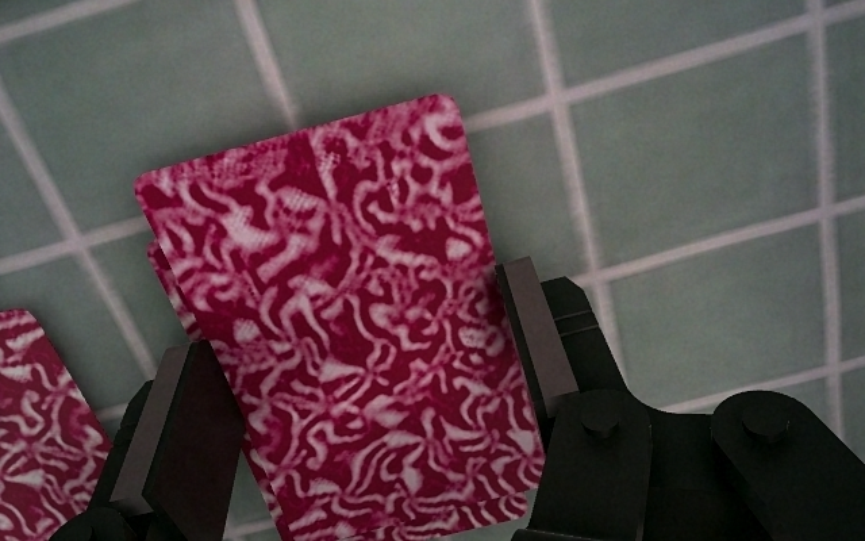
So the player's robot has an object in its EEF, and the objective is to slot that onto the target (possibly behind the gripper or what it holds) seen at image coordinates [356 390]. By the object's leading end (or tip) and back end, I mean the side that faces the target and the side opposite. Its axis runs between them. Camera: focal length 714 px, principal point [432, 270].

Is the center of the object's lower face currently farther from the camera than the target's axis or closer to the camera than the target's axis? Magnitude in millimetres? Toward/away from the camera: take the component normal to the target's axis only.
Closer, 15.0 mm
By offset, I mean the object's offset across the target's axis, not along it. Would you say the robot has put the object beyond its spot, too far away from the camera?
No
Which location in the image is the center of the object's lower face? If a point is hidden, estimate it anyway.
[364, 343]
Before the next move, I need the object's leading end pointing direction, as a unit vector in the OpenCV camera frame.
[-0.05, -0.42, 0.91]
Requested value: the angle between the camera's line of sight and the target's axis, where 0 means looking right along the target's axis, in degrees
34°
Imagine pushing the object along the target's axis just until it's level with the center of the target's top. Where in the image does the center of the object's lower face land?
[365, 328]
